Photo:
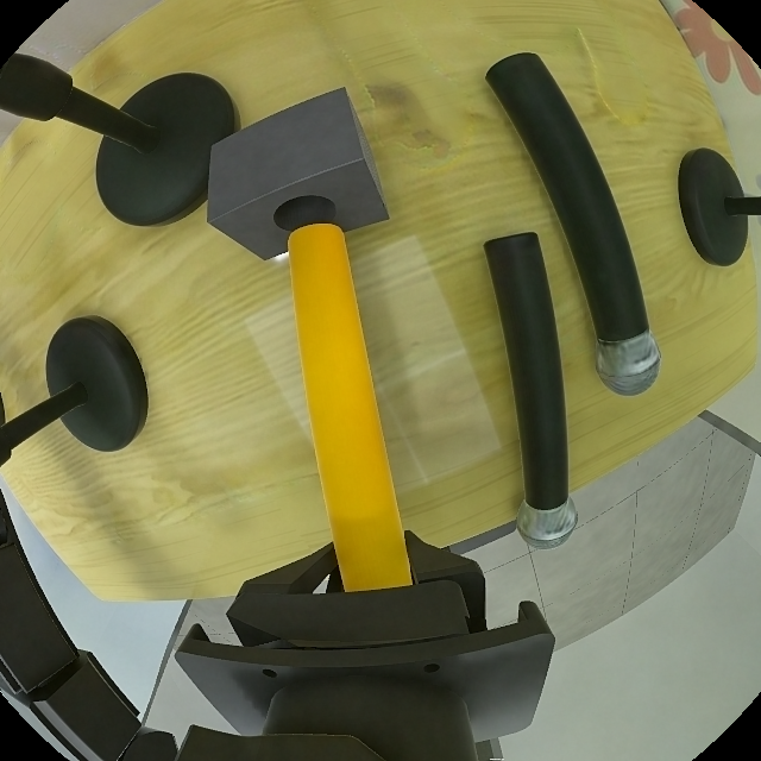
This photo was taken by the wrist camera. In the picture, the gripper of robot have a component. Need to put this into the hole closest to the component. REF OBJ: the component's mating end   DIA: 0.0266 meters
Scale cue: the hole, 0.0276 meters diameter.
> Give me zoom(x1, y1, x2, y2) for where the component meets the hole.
zoom(60, 150, 440, 530)
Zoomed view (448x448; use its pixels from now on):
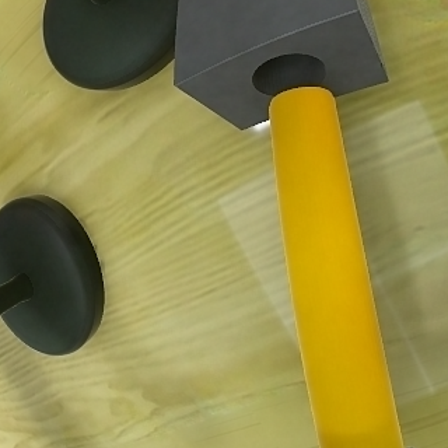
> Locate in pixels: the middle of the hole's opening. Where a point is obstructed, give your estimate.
[289, 76]
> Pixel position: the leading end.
[300, 98]
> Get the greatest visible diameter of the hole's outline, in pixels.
75
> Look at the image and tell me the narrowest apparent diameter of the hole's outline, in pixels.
42
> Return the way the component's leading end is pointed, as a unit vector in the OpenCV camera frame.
[-0.17, -0.98, -0.06]
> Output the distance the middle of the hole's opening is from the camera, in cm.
15.3 cm
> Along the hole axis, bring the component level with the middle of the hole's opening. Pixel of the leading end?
[298, 83]
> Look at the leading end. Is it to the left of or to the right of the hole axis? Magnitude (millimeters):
3.1 mm right
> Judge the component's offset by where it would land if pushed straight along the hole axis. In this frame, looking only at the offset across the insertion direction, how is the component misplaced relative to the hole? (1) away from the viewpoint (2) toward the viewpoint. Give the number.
1
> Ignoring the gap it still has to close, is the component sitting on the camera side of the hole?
No
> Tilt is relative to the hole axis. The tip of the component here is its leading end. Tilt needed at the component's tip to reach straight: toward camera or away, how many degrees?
Away, 9°
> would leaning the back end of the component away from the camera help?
no
